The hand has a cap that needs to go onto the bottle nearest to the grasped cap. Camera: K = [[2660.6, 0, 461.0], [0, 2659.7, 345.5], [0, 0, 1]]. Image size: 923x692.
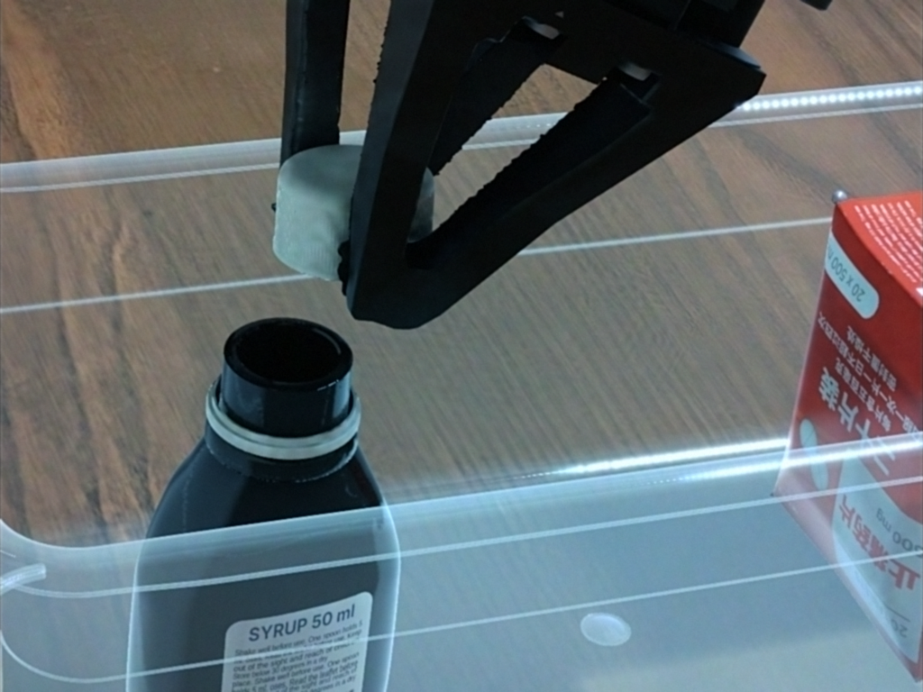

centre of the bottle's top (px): (288, 351)
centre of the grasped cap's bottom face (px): (352, 250)
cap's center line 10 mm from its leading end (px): (355, 201)
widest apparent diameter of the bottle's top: 130 px
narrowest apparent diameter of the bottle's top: 75 px
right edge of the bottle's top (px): (354, 358)
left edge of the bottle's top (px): (223, 345)
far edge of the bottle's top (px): (293, 315)
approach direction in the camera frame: [-0.12, 0.82, 0.57]
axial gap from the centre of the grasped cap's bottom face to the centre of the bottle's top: 18.7 mm
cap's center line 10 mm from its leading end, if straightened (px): (357, 205)
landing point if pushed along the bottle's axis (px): (343, 333)
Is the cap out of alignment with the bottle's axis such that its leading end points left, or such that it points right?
right
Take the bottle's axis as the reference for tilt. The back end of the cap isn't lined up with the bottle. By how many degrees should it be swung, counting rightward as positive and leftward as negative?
+2.8°
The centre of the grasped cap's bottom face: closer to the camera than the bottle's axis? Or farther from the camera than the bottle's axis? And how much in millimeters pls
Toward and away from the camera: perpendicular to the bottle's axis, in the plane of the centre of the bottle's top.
8.0 mm farther
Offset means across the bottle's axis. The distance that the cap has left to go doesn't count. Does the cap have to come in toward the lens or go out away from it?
in
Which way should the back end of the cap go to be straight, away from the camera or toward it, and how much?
Toward the camera, 8.8 degrees.
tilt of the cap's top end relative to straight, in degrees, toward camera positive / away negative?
-8.8°
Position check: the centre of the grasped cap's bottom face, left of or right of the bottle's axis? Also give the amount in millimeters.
9.9 mm right
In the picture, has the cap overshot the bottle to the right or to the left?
It has overshot to the right.
